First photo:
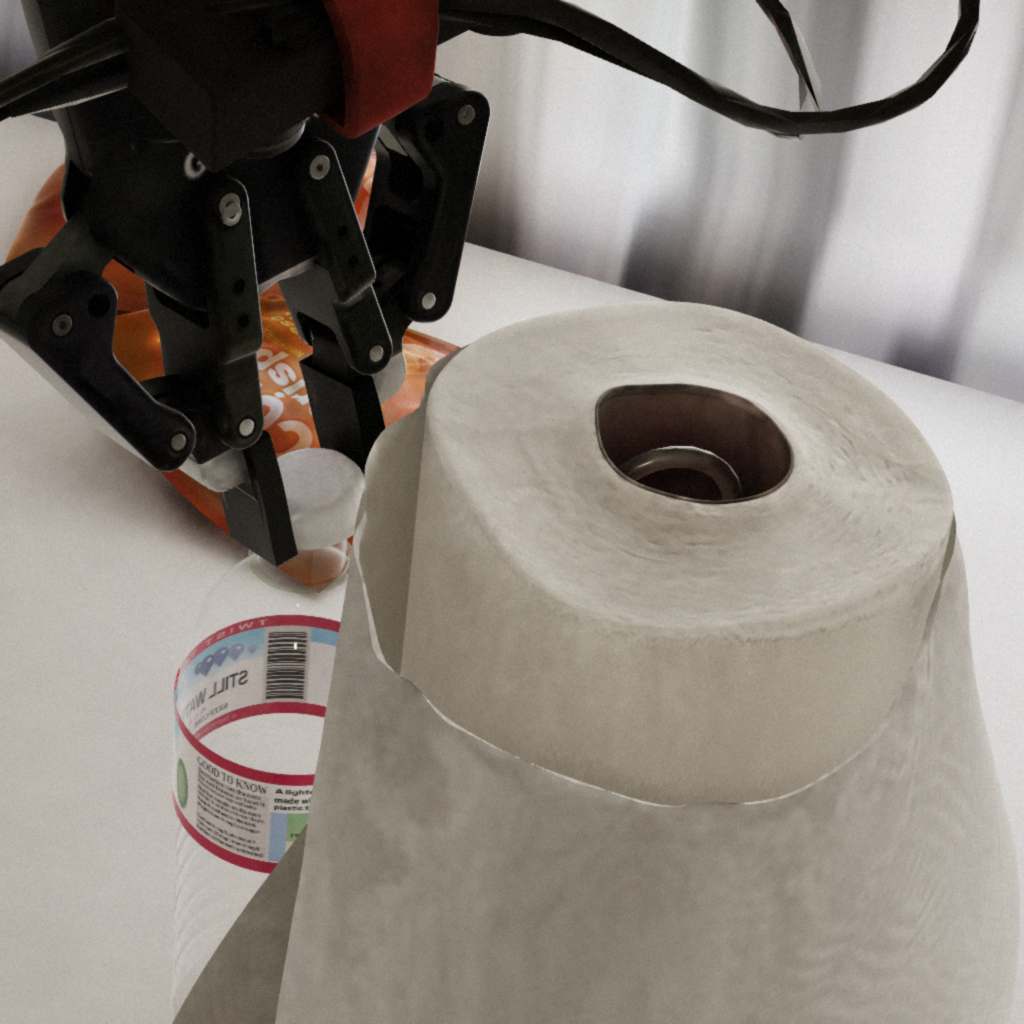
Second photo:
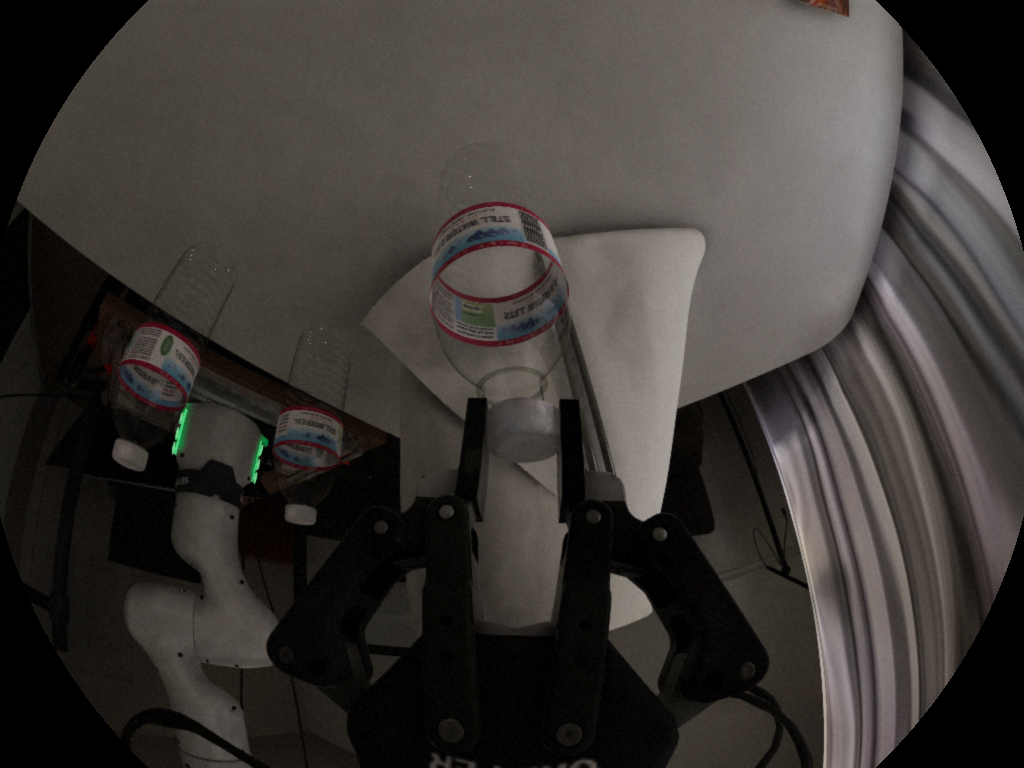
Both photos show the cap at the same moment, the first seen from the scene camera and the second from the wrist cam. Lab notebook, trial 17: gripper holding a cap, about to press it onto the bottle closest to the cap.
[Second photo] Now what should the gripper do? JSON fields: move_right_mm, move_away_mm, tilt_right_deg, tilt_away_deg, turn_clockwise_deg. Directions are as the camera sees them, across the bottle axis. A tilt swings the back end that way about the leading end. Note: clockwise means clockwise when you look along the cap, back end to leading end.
{"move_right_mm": -2.6, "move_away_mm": -0.7, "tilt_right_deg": 8, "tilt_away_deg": 6, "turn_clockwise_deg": 0}
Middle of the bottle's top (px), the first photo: [304, 525]
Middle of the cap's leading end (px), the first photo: [314, 514]
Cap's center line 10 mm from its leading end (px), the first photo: [309, 484]
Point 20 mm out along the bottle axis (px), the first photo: [307, 462]
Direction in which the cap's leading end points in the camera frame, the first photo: [0.07, 0.77, 0.63]
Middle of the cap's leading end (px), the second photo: [523, 419]
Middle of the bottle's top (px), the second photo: [515, 412]
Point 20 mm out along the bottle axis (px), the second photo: [522, 463]
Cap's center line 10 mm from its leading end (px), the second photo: [523, 443]
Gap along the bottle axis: 3 mm
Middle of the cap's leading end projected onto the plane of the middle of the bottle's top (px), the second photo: [522, 412]
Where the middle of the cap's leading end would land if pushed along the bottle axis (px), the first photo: [313, 523]
